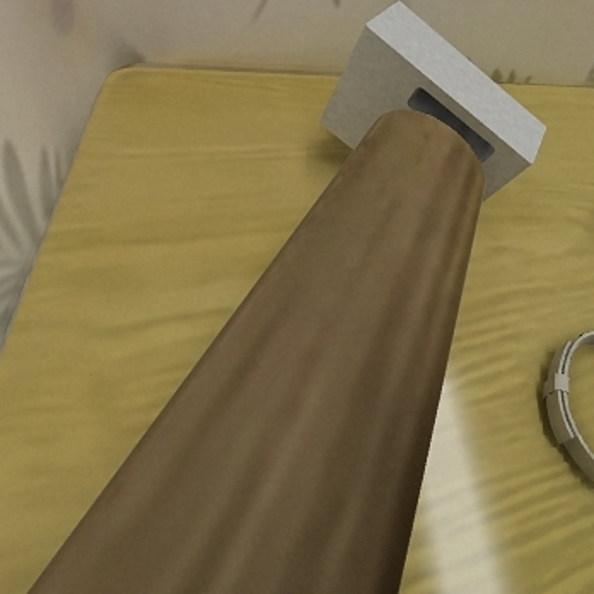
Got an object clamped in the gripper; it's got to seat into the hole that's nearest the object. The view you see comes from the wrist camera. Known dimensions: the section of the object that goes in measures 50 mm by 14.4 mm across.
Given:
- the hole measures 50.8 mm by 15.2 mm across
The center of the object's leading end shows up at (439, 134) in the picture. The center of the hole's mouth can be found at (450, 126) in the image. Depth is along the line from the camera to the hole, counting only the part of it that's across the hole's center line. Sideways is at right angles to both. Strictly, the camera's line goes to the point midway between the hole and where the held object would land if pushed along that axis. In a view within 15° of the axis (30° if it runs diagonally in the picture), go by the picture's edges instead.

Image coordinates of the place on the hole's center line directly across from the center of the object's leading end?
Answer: (430, 156)
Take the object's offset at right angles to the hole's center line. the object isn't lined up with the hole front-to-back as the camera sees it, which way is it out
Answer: forward, toward the camera
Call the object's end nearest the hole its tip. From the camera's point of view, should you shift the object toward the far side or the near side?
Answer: The far side
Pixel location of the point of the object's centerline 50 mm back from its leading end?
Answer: (407, 205)
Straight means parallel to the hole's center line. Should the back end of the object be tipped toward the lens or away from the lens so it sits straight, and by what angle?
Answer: Away from the lens, 10°
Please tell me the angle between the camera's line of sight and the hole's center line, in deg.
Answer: 40°
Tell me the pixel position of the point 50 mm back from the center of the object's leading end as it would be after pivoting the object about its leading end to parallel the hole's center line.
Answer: (384, 210)
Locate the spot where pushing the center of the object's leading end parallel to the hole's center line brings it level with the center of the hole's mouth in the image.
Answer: (460, 104)
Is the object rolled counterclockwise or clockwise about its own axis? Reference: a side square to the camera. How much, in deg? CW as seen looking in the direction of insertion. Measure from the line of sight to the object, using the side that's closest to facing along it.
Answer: clockwise, 12°
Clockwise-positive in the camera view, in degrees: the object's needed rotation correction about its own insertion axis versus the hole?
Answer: 2°
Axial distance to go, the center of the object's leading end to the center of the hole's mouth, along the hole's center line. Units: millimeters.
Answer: 26.5 mm
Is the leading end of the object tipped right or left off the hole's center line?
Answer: left
